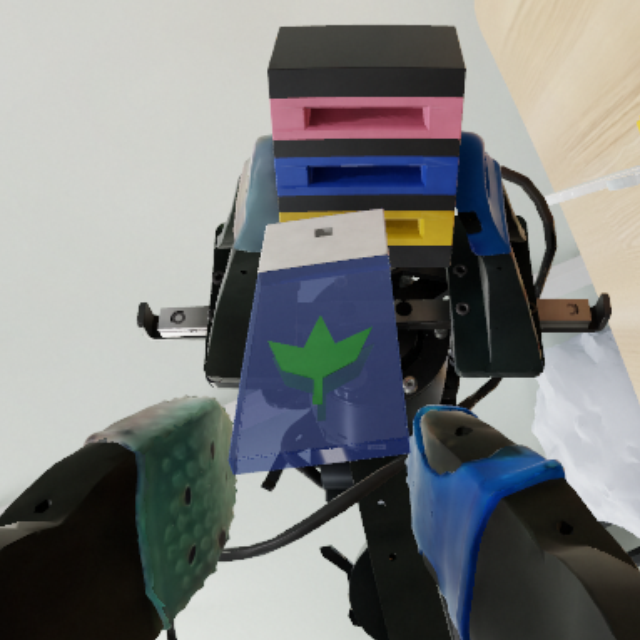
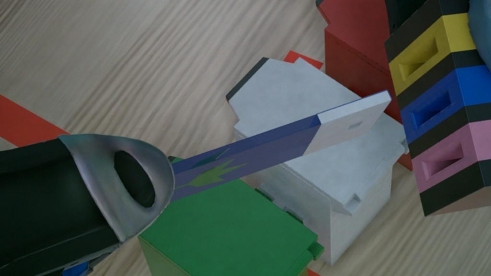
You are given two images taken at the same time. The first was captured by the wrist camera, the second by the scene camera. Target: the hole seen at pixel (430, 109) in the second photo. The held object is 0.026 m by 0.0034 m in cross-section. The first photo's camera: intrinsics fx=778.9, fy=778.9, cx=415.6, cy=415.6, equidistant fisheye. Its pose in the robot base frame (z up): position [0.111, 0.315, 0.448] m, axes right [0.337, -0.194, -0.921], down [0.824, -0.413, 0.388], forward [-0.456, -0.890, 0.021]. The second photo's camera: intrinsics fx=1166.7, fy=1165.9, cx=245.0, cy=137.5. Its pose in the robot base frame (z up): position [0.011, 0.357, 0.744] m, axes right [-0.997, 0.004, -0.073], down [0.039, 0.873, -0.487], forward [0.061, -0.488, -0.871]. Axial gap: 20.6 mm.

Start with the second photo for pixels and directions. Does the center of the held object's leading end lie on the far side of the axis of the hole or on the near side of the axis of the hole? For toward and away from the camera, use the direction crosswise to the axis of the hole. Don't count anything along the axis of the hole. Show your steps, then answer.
The second photo: leading end at (377, 111), hole at (430, 109)
The first photo: leading end at (325, 222), hole at (366, 175)
Let g be the gap along the axis, d the offset away from the second photo's camera, and s the offset downward in the second photo
s ≈ -1.4 mm
In the second photo it looks 14.8 mm out along the axis: 0.9 g + 0.43 d = 14.8
In the first photo it looks -8.9 mm across the axis (right is positive): 0.98 d + 0.21 s = -8.9
Solving: g = 20.6 mm, d = -8.8 mm
Answer: near side
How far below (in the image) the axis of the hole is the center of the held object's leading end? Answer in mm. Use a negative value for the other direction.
-1.4
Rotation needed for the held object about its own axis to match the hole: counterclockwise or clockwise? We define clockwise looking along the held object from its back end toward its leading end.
clockwise
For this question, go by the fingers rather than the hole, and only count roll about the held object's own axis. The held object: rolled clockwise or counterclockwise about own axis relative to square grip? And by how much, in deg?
counterclockwise, 7°
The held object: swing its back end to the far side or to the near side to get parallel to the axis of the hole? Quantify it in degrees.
0°
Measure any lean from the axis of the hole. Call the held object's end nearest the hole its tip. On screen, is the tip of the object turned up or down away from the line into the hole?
up
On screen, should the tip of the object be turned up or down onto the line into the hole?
down
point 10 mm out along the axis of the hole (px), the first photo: (366, 198)
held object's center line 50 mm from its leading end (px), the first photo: (321, 351)
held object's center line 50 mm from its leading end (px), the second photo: (218, 167)
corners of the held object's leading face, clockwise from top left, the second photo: (387, 88), (392, 99), (368, 133), (363, 123)
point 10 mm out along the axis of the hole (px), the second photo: (399, 113)
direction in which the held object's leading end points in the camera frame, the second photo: [0.91, -0.31, 0.28]
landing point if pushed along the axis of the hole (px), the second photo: (442, 102)
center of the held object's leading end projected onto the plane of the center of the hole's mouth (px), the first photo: (329, 173)
